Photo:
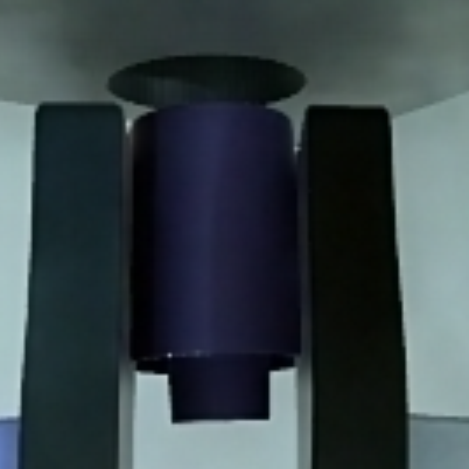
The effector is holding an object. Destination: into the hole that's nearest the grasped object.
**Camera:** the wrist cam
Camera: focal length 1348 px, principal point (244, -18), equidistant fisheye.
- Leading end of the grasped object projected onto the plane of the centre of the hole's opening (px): (210, 91)
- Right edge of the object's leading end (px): (293, 121)
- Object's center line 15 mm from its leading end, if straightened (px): (214, 280)
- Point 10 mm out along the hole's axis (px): (209, 189)
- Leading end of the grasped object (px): (211, 123)
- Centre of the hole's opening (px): (206, 84)
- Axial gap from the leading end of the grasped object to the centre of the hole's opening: 0.32 cm
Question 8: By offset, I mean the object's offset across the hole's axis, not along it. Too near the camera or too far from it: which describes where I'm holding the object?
Too far from it.
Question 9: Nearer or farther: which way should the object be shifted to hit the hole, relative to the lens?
Nearer
